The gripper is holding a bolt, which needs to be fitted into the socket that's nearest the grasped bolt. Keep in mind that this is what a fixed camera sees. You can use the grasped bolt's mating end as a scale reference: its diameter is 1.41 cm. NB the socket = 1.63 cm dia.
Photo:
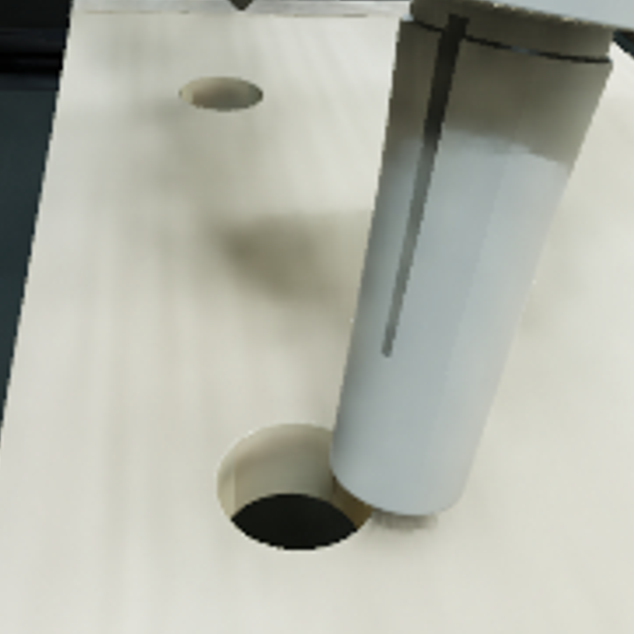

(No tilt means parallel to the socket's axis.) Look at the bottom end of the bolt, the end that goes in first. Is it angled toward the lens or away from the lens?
toward
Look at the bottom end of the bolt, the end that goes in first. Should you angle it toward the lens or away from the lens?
away
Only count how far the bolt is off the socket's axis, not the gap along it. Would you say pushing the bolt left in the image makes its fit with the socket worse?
No
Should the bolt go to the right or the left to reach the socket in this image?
The left
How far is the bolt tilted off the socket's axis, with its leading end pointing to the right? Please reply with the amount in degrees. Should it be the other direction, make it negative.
-4
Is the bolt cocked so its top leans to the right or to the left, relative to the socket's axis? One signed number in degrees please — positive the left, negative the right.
-4
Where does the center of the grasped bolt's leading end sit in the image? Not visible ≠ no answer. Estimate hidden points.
(396, 471)
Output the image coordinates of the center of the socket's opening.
(297, 481)
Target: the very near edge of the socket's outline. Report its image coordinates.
(284, 549)
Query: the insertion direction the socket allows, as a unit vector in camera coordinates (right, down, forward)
[-0.08, 0.82, 0.57]
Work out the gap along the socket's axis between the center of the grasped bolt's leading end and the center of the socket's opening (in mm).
3.3 mm
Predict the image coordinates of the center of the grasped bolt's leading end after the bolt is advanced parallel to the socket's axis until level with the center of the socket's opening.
(392, 492)
